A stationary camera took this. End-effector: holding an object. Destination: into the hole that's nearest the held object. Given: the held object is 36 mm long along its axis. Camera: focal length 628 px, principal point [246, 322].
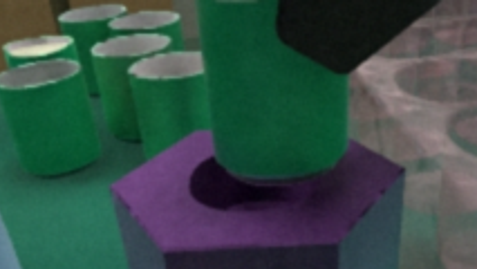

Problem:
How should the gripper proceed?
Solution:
Shift the object 6.1 mm to the left and 1.9 mm further from the camera. Then slide it straight in.

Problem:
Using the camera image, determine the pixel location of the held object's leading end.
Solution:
[281, 162]

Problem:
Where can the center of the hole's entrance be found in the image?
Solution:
[254, 176]

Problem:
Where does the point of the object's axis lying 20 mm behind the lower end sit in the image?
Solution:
[275, 67]

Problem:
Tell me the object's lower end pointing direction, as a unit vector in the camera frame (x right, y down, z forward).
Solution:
[0.09, 0.77, 0.63]

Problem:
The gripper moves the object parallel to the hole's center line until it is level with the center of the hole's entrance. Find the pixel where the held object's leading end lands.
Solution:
[282, 177]

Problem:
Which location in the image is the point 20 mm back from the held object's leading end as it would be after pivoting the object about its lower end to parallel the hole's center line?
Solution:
[276, 67]
